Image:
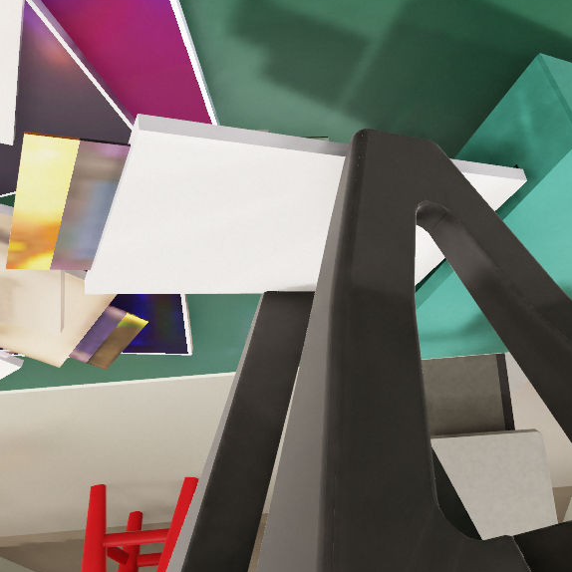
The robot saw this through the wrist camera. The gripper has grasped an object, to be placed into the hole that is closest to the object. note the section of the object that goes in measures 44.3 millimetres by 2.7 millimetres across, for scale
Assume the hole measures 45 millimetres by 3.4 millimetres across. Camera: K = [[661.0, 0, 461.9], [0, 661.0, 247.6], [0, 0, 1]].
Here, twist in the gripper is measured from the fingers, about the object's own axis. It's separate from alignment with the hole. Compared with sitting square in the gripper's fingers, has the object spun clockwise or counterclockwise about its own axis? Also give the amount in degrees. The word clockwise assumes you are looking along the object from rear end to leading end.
0 degrees
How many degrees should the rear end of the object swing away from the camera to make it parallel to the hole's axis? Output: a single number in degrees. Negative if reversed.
-1
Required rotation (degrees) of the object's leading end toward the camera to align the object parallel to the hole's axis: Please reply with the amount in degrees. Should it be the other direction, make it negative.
-1
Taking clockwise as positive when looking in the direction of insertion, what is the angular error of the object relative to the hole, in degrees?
4°
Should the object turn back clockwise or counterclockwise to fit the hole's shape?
counterclockwise
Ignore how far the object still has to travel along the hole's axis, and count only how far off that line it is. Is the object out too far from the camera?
No
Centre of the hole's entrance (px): (456, 239)
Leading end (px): (459, 237)
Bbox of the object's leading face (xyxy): [406, 170, 526, 291]
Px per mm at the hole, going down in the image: 4.8
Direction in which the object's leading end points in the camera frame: [0.79, 0.04, 0.61]
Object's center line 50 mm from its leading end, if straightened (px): (204, 222)
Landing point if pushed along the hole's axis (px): (465, 237)
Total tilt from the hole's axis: 1 degree
